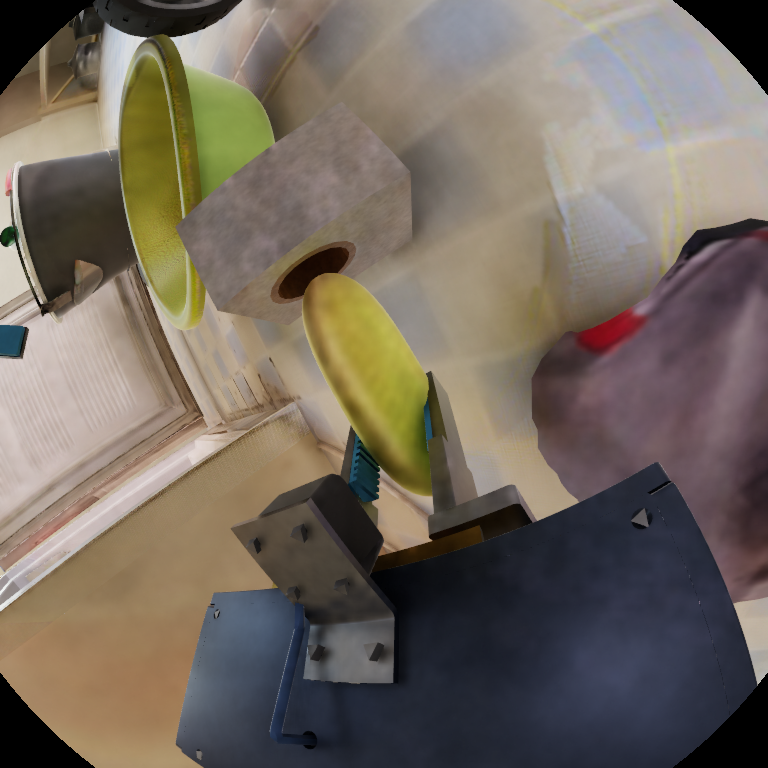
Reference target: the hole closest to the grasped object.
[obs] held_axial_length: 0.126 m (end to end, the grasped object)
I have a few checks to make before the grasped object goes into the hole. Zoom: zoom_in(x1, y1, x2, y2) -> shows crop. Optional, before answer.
zoom_in(220, 200, 550, 530)
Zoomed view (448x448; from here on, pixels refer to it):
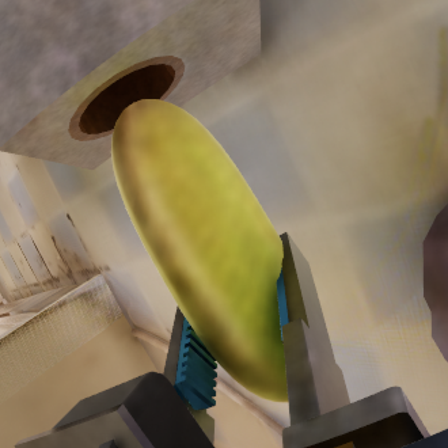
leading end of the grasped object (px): [134, 106]
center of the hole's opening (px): [127, 100]
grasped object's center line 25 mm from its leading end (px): [164, 159]
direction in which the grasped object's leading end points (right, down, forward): [-0.49, -0.87, 0.06]
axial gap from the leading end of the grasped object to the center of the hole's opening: 0.0035 m
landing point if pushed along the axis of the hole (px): [130, 99]

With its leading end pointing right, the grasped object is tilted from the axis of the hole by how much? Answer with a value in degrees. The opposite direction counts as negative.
4.1

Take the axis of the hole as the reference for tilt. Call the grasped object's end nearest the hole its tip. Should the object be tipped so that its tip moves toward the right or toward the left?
Its tip should move toward the left.

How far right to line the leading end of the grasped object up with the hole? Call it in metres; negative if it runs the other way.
-0.0010

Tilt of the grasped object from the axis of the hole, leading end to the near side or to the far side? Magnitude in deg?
4.9° to the far side
